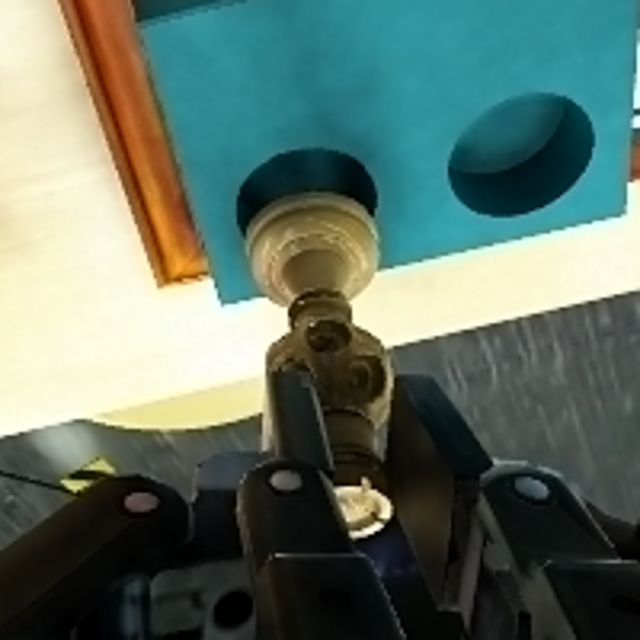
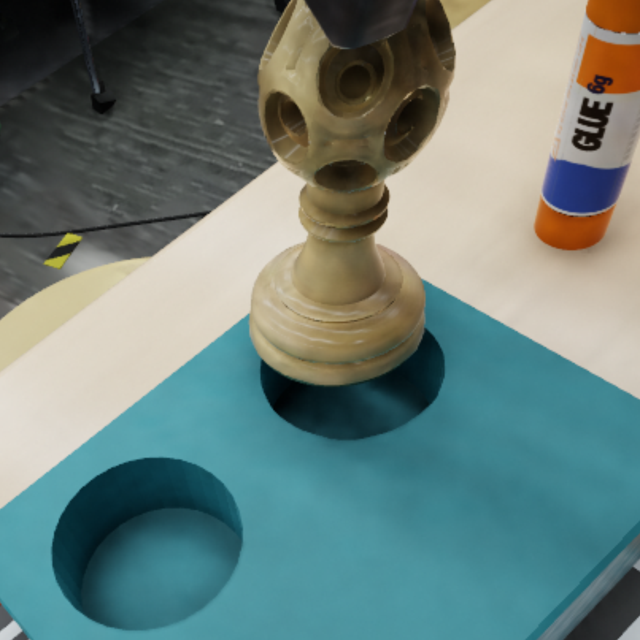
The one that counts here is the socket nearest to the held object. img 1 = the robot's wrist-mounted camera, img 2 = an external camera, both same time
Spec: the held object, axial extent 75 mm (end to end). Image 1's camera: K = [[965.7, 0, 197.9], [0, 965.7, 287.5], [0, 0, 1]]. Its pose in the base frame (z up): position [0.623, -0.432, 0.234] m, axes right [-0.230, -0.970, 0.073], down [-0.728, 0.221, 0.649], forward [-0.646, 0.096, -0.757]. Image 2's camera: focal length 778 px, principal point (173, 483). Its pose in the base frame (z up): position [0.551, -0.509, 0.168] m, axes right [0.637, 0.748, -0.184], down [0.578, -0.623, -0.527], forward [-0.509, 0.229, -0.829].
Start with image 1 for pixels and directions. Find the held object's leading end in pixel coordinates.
(310, 241)
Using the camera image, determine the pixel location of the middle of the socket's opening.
(305, 208)
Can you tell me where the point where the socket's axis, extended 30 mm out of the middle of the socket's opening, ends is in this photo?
(328, 293)
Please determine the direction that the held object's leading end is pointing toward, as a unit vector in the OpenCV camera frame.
[0.00, -0.66, 0.75]
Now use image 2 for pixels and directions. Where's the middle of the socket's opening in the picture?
(349, 365)
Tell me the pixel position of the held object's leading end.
(334, 326)
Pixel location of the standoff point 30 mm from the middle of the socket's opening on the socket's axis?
(350, 236)
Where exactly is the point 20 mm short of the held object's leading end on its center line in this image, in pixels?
(340, 233)
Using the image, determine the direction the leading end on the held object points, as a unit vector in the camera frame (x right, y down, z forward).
[0.12, 0.57, 0.81]
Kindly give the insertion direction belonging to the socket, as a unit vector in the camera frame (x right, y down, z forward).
[0.18, 0.53, 0.83]
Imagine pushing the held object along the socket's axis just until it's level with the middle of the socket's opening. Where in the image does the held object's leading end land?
(334, 351)
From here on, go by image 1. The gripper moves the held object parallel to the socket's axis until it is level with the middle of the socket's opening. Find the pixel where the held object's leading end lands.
(305, 223)
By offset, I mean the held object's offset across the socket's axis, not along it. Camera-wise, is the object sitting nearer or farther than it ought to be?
farther
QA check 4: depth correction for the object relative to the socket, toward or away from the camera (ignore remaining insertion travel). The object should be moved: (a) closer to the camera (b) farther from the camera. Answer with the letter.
a
